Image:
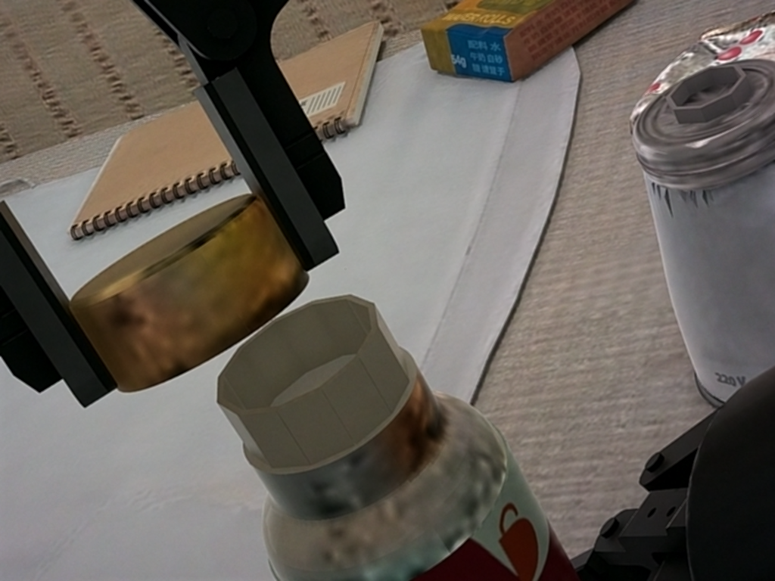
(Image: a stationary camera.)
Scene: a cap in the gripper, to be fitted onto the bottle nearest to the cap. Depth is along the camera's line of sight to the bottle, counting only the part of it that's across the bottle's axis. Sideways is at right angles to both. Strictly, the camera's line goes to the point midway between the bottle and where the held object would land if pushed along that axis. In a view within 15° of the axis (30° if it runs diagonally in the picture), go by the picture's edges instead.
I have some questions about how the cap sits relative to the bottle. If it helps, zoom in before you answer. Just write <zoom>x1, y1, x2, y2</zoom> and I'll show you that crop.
<zoom>30, 101, 510, 581</zoom>
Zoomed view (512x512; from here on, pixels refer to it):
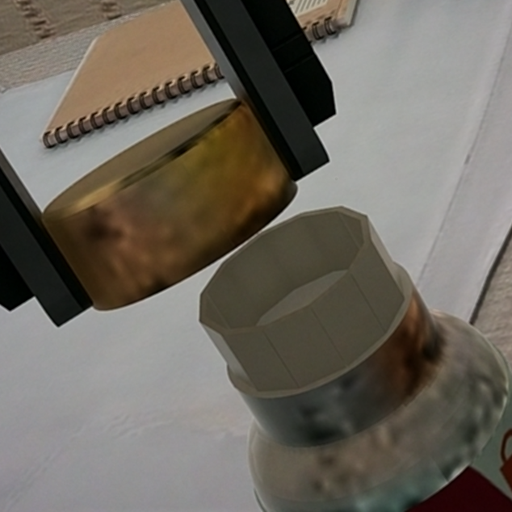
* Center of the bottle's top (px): (283, 267)
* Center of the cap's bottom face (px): (196, 246)
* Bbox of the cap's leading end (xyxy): [93, 184, 298, 312]
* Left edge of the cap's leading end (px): (93, 307)
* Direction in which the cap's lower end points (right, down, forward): [0.48, 0.85, 0.22]
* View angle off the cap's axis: 79.2 degrees
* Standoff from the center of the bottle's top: 12.4 mm
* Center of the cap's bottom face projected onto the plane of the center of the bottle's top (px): (231, 300)
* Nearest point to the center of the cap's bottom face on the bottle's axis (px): (250, 213)
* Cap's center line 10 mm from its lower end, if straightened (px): (167, 201)

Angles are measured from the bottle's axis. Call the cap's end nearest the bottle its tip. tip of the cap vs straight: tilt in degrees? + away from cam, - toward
-13.9°

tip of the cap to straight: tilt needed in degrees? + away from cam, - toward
+13.9°
